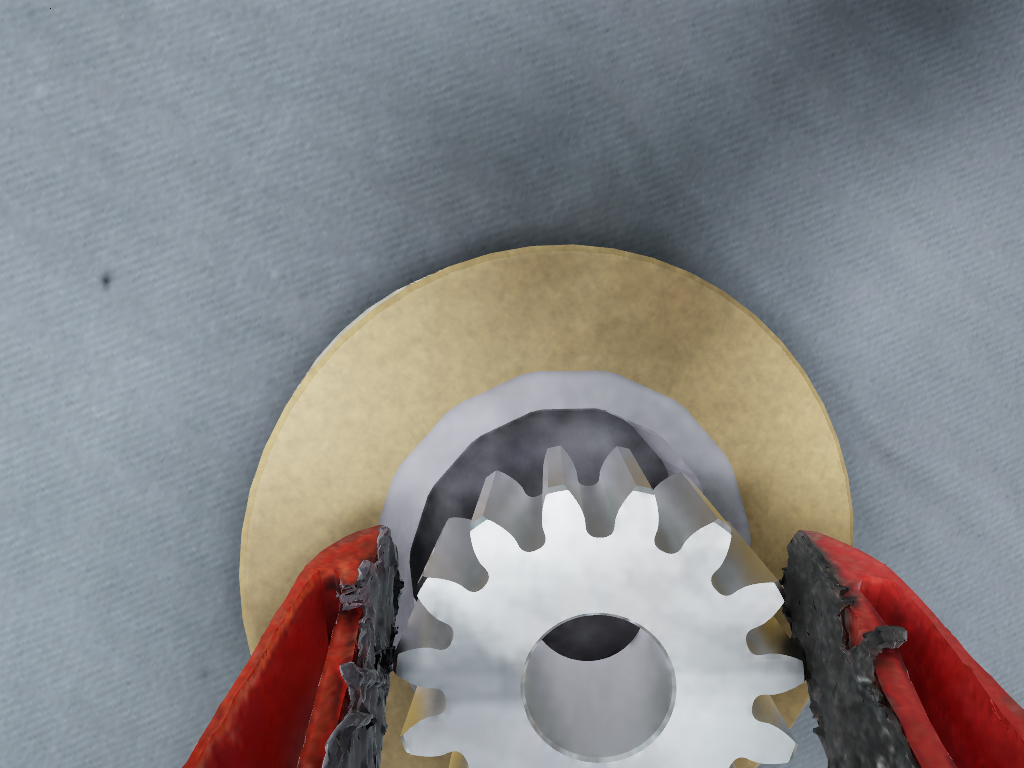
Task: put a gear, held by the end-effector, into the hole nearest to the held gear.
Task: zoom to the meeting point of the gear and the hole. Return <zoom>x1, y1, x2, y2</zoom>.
<zoom>300, 208, 860, 768</zoom>
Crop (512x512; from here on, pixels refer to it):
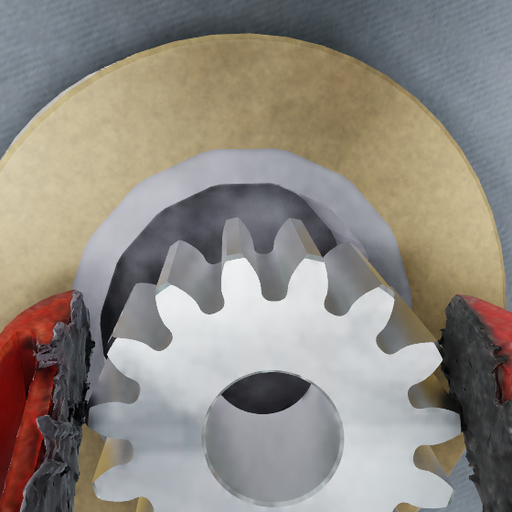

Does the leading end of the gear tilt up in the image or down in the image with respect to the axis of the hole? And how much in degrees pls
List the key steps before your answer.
Leading end at [262, 361]
20 mm back along its center line: [270, 419]
If it were straight, that would be at [307, 417]
The difference has a component of 1.2 px down in the image
At about 8.18 px/mm, that's 1.2 / 8.18 = 0.1 mm
Its tail end leans asin(0.1 / 20) = 0° that way
Answer: 0°

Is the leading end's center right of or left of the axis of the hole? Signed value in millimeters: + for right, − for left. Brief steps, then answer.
Leading end at [262, 361], hole at [245, 325]
Gap along the axis ≈ 5.5 mm
Pushed straight in, it lands at [252, 349]
Its miss has a component of 7.5 px right
Scale that way ≈ 6.5 px/mm
Offset = 7.5 / 6.5 = 1.2 mm
Answer: 1.2

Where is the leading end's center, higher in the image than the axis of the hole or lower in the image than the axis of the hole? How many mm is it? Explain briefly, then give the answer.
Leading end at [262, 361], hole at [245, 325]
Gap along the axis ≈ 5.5 mm
Pushed straight in, it lands at [252, 349]
Its miss has a component of 25.0 px down in the image
Scale that way ≈ 6.54 px/mm
Offset = 25.0 / 6.54 = 3.8 mm
Answer: 3.8 mm lower

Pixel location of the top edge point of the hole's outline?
[245, 181]

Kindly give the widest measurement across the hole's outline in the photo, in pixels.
289

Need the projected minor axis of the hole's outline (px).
270

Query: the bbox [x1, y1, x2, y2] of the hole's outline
[100, 183, 379, 465]

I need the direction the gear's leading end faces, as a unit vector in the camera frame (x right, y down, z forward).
[0.04, -0.09, 1.00]

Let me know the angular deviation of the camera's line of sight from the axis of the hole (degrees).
22

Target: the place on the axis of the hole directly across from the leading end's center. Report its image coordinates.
[254, 336]
